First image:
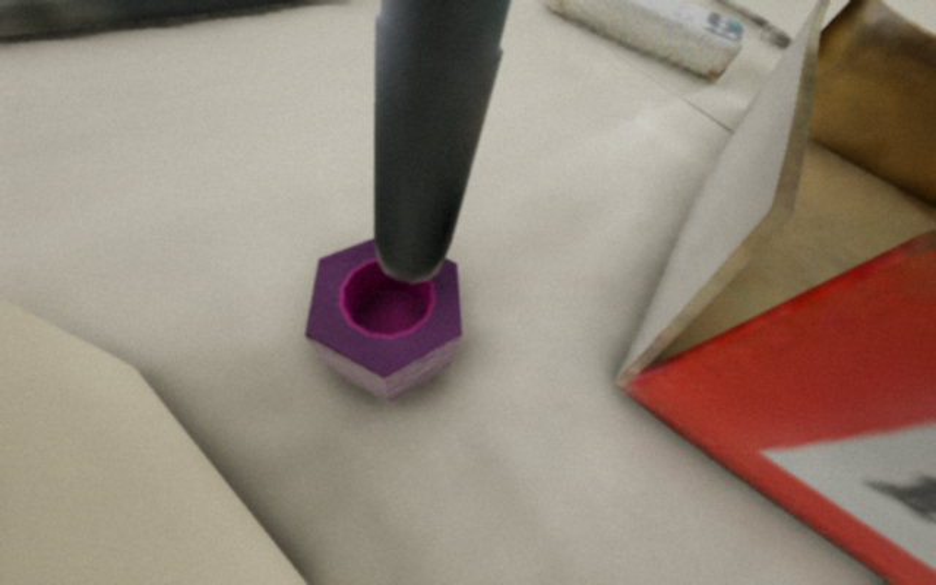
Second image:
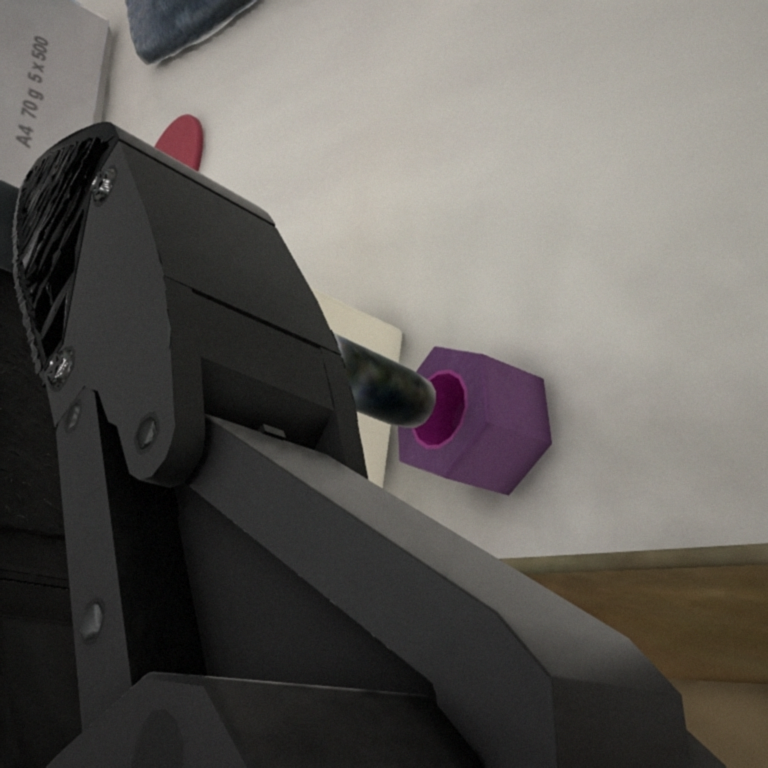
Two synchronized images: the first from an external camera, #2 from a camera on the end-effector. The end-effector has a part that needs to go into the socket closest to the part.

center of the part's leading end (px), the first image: [409, 260]
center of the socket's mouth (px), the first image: [388, 294]
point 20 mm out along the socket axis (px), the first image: [384, 245]
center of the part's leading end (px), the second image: [418, 404]
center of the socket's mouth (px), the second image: [438, 409]
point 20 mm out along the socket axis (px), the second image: [384, 391]
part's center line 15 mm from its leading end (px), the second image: [380, 388]
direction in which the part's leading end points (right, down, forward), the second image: [0.67, 0.30, 0.68]
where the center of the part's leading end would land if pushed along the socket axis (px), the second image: [449, 414]
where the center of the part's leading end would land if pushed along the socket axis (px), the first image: [409, 287]
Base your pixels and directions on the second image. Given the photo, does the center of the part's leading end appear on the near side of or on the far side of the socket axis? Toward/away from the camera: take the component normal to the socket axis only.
near side
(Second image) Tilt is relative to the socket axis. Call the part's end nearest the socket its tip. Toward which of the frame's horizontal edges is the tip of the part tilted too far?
Toward the bottom edge
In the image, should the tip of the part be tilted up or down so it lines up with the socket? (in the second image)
up
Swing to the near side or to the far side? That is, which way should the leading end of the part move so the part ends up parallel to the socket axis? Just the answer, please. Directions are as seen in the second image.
near side
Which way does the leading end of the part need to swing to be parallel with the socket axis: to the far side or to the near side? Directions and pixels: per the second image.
near side
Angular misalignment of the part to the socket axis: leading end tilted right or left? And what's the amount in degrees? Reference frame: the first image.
5 deg left
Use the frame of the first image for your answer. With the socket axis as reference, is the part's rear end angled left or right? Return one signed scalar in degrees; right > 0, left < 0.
5
